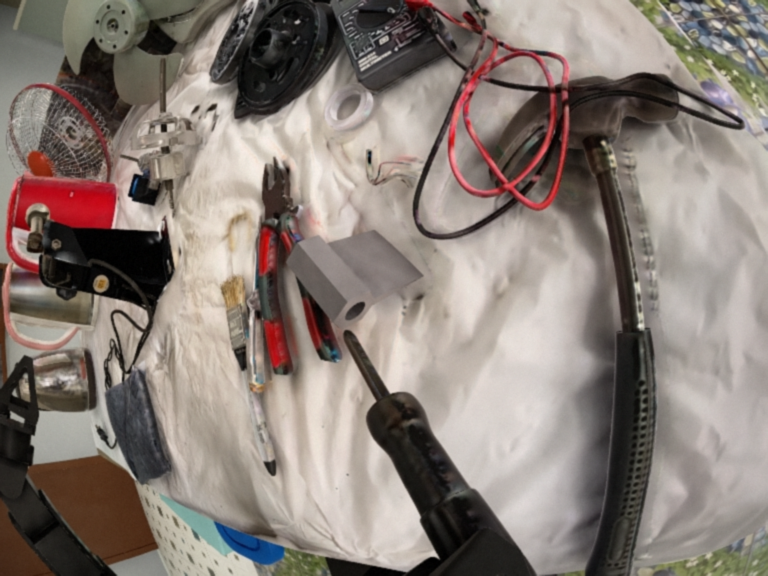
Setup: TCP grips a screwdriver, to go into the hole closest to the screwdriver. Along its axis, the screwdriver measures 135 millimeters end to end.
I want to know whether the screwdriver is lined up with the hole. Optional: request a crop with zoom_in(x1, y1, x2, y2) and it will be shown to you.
zoom_in(290, 270, 400, 380)
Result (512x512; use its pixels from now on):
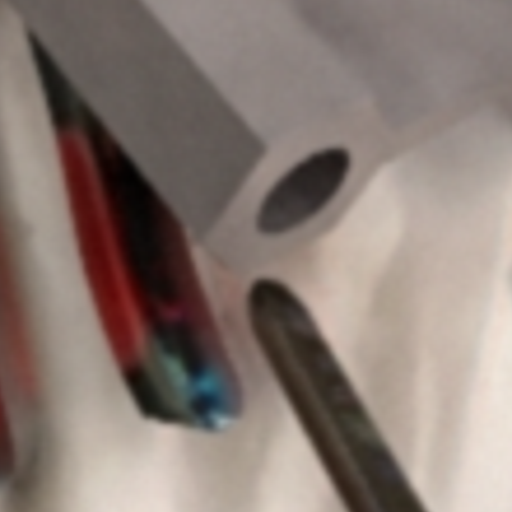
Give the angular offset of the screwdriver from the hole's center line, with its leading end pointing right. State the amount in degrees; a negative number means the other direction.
7
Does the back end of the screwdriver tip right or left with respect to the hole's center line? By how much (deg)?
7° left
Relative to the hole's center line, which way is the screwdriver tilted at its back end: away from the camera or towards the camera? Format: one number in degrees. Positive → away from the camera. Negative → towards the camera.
-27
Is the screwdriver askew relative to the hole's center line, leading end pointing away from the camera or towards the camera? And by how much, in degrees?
27° away
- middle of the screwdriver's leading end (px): (259, 283)
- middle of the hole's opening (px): (303, 192)
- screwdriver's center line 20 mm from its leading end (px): (327, 409)
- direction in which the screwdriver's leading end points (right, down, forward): [-0.40, -0.49, 0.78]
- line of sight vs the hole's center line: 66°
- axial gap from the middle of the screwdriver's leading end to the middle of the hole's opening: 5 mm
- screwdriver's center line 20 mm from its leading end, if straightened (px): (381, 429)
